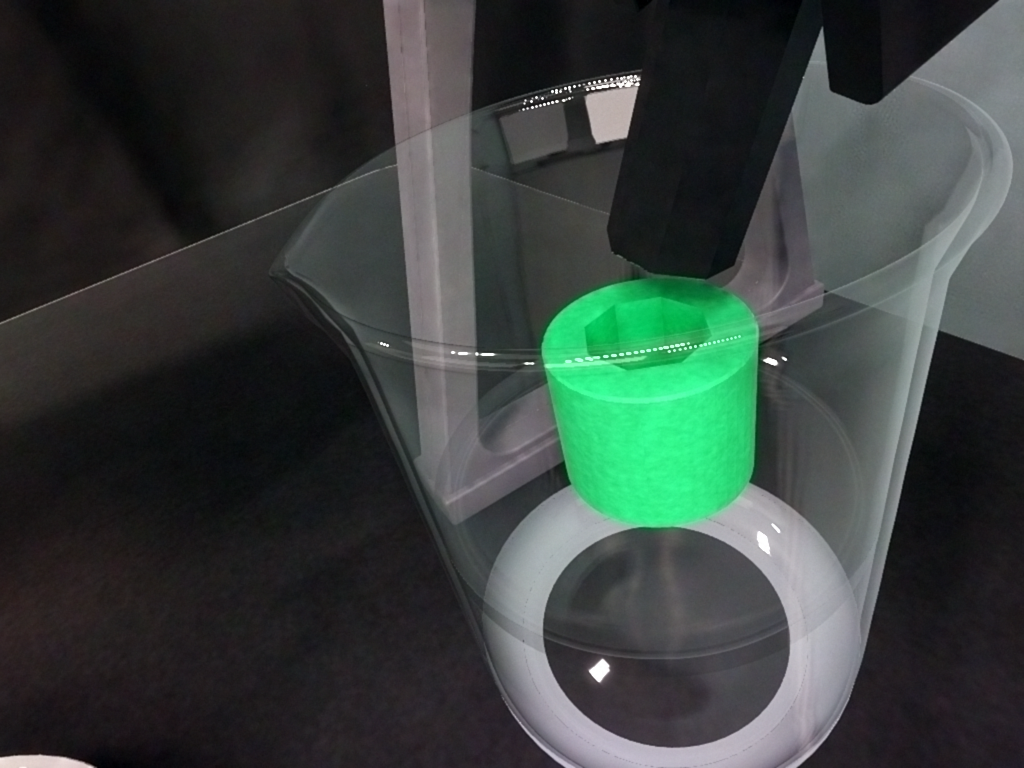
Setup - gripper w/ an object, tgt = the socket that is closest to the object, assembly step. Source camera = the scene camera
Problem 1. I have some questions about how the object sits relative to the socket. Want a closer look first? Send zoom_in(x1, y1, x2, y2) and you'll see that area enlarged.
zoom_in(410, 0, 980, 570)
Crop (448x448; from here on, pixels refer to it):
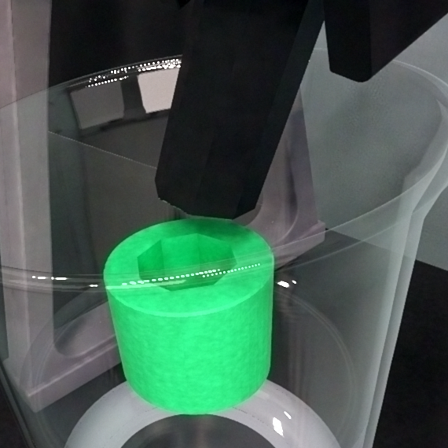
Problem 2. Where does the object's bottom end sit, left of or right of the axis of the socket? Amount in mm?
Right, 4.8 mm
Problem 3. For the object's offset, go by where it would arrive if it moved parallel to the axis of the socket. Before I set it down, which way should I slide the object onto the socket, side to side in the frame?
Left
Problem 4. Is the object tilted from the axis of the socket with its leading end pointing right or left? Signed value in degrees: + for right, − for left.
-18
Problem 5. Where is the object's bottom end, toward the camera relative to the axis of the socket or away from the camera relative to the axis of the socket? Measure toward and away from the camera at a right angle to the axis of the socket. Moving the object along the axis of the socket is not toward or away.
Away
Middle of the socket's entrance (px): (185, 260)
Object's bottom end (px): (202, 195)
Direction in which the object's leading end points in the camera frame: [-0.12, 0.78, 0.62]
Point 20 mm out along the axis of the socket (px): (177, 176)
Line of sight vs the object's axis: 66 degrees
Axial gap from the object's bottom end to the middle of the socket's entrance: 12.8 mm
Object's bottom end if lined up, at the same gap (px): (180, 208)
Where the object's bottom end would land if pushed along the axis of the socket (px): (206, 246)
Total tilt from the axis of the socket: 18 degrees
